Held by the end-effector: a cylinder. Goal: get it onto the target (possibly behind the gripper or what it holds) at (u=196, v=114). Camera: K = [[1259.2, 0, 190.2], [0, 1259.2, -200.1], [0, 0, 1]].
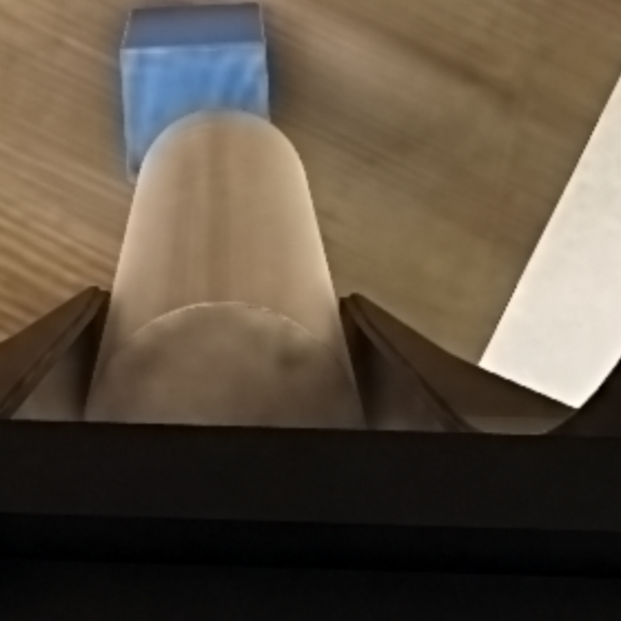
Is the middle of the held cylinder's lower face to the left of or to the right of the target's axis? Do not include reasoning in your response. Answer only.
Right
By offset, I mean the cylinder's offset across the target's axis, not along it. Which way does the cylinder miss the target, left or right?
right
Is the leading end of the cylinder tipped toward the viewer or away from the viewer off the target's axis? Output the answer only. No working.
Away
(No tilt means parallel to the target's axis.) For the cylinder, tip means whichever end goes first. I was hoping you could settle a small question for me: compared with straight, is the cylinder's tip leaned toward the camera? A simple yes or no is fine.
No
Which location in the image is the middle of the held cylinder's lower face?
(222, 192)
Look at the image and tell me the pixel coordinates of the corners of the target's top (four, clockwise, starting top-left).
(119, 47), (265, 40), (272, 179), (127, 186)
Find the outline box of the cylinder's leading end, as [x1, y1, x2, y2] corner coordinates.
[137, 107, 307, 277]
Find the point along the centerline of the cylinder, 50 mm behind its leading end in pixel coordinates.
(222, 302)
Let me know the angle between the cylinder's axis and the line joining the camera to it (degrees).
16°
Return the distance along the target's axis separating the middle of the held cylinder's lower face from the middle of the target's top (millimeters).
36.7 mm
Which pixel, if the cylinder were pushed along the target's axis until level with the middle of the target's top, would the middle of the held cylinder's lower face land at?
(220, 115)
